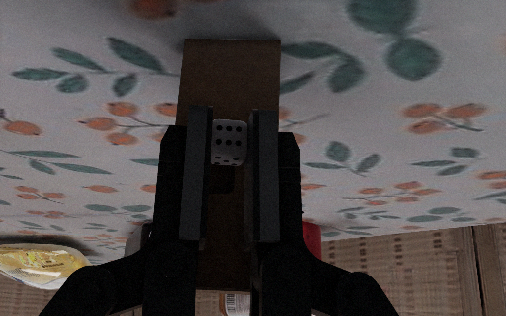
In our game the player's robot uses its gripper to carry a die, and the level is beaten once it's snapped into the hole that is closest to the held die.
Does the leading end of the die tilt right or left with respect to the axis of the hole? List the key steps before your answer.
Leading end at (225, 149)
10 mm back along its center line: (228, 138)
If it were straight, that would be at (222, 137)
The difference has a component of 5.2 px right
At about 3.29 px/mm, that's 5.2 / 3.29 = 1.6 mm
Its tail end leans asin(1.6 / 10) = 9° that way, so its leading end points left
Answer: Left

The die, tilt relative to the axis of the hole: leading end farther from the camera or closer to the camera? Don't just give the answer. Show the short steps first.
Leading end at (225, 149)
10 mm back along its center line: (228, 138)
If it were straight, that would be at (222, 137)
The difference has a component of 1.7 px closer to the camera
At about 3.03 px/mm, that's 1.7 / 3.03 = 0.6 mm
Its tail end leans asin(0.6 / 10) = 3° that way, so its leading end points farther from the camera
Answer: Farther

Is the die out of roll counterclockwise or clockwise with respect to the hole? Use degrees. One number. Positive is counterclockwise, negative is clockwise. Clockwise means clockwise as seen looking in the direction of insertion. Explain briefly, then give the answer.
Across its leading end, its midline runs from (208, 148) to (243, 150)
Matched to the hole, that would run from (208, 148) to (243, 151)
So it's rolled about 1° counterclockwise
Answer: 1
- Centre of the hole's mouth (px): (215, 175)
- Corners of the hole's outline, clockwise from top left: (198, 156), (235, 157), (233, 194), (195, 192)
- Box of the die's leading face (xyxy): [207, 131, 244, 167]
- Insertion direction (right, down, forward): [0.04, 0.34, 0.94]
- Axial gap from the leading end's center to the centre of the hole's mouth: 25.3 mm
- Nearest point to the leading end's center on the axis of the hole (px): (207, 151)
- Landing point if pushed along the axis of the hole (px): (232, 173)
